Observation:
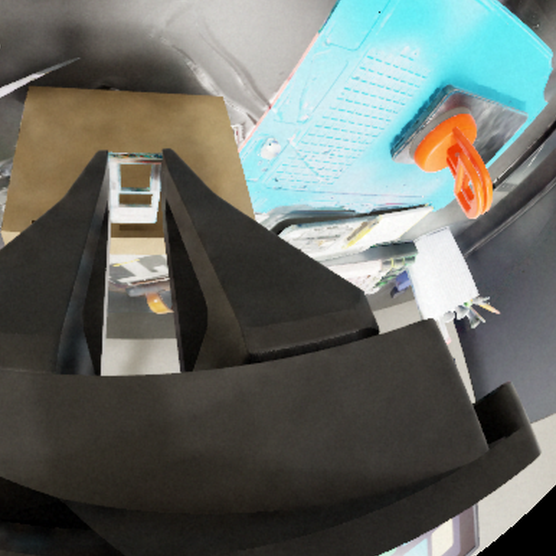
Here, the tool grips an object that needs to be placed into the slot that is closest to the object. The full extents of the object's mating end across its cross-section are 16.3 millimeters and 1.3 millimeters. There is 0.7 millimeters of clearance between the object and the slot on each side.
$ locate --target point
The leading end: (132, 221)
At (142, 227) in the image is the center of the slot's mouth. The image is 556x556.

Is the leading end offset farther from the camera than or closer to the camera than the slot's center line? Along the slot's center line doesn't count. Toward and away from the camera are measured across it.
Closer
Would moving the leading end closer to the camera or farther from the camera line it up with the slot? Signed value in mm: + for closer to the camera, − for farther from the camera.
-5.0
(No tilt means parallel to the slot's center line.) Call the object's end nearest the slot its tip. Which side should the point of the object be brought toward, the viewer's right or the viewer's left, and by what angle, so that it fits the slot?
The viewer's left, 4°
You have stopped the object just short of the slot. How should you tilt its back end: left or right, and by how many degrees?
Right, 4°
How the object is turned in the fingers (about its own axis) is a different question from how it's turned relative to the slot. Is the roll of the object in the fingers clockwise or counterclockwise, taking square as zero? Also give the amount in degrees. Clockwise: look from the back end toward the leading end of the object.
1° clockwise
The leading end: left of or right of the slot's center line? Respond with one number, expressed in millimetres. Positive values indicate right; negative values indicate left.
-3.8
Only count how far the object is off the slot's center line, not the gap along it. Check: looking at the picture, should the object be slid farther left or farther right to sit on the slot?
Farther right
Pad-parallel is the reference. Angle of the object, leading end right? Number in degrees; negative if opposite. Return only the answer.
-2
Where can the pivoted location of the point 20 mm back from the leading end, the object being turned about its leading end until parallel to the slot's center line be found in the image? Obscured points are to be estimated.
(140, 191)
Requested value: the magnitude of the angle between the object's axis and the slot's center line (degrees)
4
